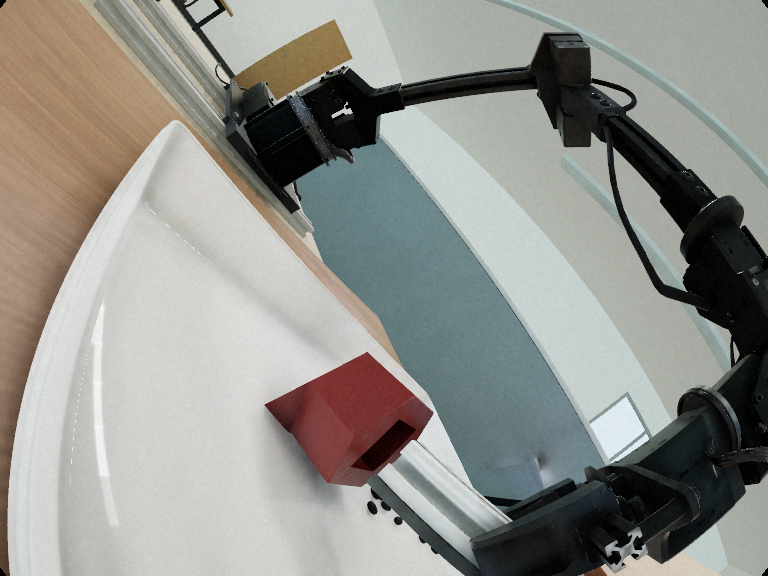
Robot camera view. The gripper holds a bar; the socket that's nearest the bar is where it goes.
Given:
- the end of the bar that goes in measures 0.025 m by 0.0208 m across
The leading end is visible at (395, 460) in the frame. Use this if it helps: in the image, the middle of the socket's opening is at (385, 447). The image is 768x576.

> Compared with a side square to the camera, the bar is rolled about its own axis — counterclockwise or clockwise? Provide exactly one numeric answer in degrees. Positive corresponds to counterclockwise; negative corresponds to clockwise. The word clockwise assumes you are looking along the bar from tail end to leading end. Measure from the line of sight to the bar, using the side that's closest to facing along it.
+11.8

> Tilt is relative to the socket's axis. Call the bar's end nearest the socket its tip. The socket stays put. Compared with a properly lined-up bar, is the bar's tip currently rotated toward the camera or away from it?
The tip is rotated 7.8° toward the camera.

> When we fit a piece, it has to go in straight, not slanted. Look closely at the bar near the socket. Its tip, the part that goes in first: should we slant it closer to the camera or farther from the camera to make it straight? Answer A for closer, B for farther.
B
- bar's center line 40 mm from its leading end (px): (465, 525)
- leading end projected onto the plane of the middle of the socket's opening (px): (382, 447)

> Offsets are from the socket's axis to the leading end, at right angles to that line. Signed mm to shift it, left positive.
-0.9 mm

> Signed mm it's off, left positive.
0.9 mm

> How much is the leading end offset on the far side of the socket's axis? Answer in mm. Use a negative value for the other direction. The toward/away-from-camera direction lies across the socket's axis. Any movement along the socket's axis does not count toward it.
-2.2

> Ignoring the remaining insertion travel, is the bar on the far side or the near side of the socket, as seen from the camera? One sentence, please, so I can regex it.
It is on the near side.
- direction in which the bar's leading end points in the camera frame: [-0.67, -0.51, 0.54]

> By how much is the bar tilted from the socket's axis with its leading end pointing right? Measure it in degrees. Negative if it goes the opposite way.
-1.1
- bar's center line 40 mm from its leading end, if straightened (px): (464, 527)

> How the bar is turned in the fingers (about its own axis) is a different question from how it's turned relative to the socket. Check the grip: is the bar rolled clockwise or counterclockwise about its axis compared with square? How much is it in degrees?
clockwise, 1.8°
